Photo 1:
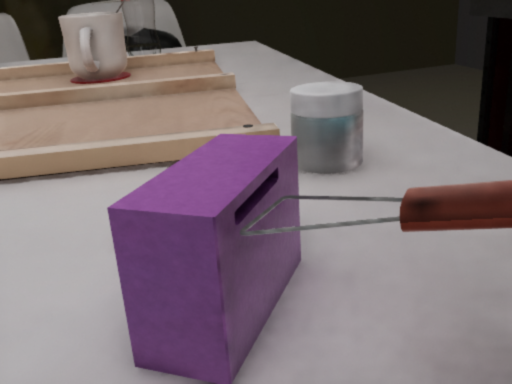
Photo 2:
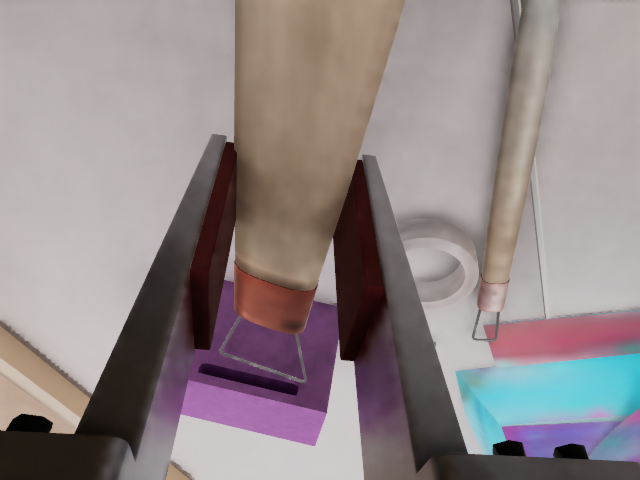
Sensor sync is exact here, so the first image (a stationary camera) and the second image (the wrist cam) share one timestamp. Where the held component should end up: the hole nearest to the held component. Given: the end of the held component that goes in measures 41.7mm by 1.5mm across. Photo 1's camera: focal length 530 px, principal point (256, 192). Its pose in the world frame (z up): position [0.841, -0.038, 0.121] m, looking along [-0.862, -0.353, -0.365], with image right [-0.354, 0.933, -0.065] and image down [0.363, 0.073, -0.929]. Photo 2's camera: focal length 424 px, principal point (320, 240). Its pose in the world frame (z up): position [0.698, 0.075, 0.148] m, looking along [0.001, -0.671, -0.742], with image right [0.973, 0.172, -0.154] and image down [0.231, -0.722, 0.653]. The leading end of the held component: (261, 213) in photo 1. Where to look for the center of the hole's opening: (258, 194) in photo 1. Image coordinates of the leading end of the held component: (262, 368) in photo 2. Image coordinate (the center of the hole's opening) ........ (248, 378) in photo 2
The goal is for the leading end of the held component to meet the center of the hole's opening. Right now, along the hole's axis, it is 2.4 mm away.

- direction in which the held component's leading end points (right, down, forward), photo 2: [-0.16, 0.61, 0.78]
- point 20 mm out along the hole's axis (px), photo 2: (250, 354)
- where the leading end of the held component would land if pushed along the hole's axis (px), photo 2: (262, 370)

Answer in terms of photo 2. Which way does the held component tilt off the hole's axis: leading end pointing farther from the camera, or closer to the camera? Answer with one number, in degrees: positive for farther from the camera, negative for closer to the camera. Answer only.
9.3

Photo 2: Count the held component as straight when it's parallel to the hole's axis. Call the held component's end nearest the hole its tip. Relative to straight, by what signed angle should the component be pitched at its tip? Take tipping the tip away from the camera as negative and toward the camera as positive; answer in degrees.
+9.3°
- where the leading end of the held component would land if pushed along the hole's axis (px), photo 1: (255, 213)

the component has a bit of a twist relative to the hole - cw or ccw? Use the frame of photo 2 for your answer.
cw
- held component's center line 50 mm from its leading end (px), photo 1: (411, 205)

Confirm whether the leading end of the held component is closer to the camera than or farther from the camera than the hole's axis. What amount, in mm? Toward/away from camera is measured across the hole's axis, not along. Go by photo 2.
farther, 4 mm

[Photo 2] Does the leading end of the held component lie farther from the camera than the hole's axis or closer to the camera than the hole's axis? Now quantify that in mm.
farther, 4 mm

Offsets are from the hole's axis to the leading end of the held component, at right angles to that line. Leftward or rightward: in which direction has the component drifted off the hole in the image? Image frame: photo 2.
Rightward

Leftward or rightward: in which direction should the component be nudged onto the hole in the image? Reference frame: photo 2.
Leftward
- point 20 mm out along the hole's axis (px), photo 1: (314, 198)

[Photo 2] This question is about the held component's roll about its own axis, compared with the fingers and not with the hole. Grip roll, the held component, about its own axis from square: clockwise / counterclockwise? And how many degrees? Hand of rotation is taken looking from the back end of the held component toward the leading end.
clockwise, 15.7°
